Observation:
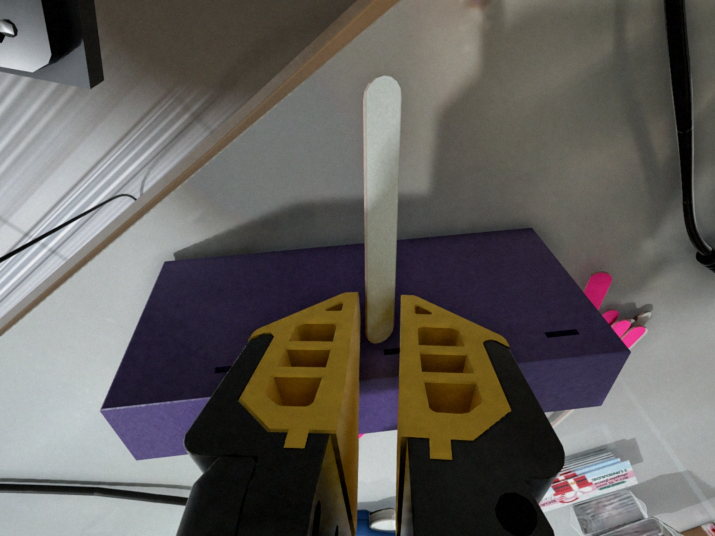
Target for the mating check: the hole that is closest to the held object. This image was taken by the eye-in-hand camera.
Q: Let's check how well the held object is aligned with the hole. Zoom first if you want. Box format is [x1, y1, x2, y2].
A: [330, 240, 480, 390]
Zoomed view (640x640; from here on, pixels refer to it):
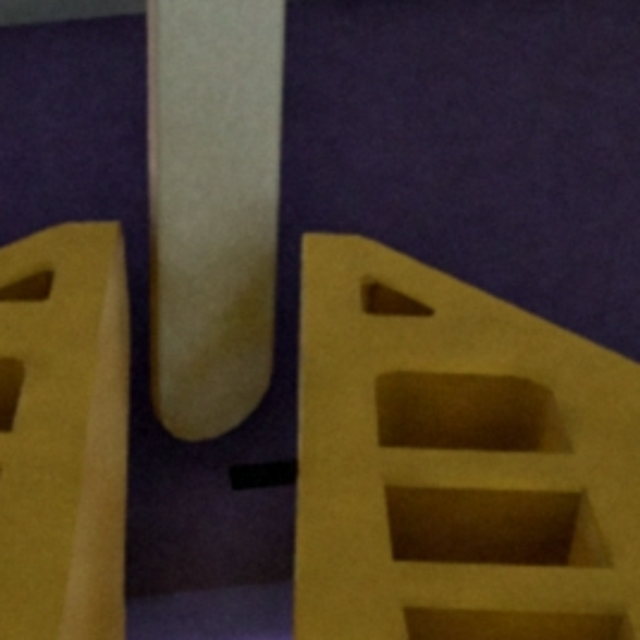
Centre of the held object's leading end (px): [212, 432]
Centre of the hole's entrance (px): [302, 470]
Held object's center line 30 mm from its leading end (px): [216, 101]
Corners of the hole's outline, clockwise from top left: [227, 466], [370, 451], [377, 475], [232, 490]
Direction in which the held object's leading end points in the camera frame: [0.02, 0.86, 0.51]
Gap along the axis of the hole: 4 mm
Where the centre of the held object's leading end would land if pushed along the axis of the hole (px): [212, 466]
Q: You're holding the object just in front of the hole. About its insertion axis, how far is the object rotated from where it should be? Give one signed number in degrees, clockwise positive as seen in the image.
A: -22°
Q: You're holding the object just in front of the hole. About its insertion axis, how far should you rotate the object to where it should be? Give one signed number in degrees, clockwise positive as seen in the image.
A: +22°
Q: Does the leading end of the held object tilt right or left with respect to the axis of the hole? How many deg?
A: Left, 1 deg
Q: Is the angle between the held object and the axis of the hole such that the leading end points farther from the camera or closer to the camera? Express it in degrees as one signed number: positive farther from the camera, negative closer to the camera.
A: -8
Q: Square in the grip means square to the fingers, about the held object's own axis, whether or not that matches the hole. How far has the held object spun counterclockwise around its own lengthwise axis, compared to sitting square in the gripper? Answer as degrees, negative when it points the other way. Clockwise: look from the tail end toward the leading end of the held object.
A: 32
